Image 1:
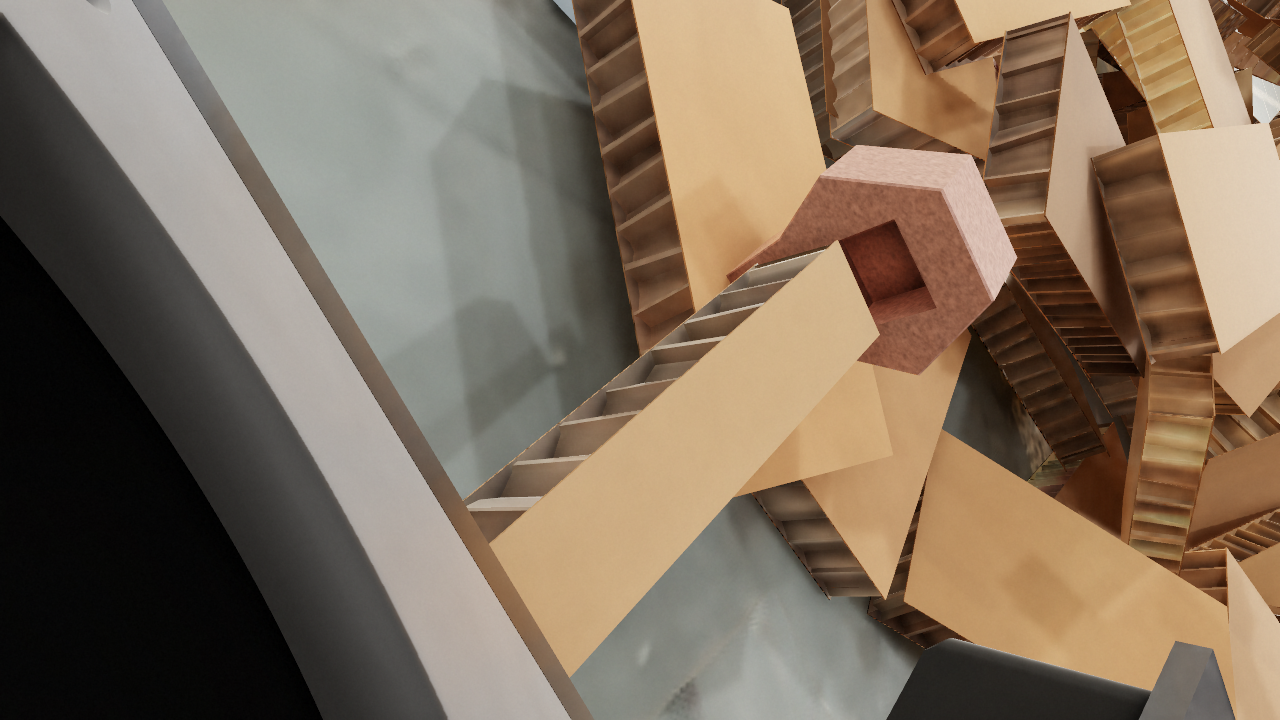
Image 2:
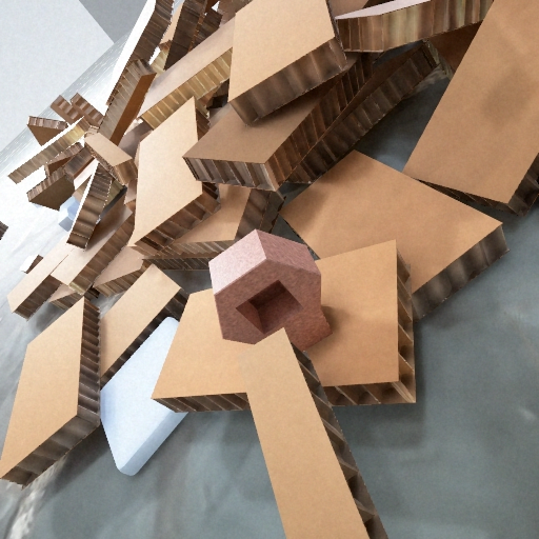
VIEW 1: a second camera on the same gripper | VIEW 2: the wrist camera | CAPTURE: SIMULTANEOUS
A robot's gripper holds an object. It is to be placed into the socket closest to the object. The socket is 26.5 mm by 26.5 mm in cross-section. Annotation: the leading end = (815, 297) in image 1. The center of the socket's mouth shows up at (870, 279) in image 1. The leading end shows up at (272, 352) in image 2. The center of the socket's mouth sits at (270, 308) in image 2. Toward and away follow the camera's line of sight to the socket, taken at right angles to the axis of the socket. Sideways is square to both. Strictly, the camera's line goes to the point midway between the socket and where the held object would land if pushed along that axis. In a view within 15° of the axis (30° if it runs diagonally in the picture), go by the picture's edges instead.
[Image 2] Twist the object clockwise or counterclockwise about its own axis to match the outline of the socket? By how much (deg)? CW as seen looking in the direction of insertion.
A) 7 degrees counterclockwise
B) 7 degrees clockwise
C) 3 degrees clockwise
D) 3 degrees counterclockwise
D

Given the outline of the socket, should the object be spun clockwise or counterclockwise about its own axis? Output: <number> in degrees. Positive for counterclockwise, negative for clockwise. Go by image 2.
+3

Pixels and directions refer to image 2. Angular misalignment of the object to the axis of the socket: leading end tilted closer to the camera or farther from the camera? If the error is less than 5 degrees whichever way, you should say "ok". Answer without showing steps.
Closer

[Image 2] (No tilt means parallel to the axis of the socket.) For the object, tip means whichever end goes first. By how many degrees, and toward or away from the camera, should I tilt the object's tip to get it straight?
7 degrees, away from the camera.

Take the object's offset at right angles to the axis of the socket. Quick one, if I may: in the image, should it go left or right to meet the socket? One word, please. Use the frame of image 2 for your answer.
right

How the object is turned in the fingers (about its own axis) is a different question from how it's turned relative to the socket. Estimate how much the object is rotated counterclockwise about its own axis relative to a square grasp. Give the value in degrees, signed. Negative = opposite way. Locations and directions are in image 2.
+1

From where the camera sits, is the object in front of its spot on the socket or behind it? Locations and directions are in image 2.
behind

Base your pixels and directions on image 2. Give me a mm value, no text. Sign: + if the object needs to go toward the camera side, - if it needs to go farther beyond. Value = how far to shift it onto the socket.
5.2

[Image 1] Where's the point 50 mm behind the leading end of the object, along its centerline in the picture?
(699, 406)

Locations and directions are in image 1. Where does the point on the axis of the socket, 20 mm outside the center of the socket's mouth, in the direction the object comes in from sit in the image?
(843, 311)

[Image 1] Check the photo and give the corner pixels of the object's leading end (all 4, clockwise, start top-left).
(756, 263), (837, 240), (879, 334), (796, 348)

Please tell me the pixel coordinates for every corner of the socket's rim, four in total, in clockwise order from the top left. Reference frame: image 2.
(235, 308), (278, 279), (304, 308), (264, 334)

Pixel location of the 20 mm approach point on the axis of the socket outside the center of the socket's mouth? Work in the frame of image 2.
(279, 336)

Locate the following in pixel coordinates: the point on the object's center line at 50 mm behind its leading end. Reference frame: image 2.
(309, 456)

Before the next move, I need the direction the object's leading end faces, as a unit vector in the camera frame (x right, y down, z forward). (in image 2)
[-0.28, -0.65, 0.70]

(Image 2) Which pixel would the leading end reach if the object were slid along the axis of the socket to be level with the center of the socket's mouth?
(262, 318)

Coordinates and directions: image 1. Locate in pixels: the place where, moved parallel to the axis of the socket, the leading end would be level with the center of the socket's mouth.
(850, 260)

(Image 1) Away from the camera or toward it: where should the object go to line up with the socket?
Away from it

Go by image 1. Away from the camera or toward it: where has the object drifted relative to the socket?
Toward it
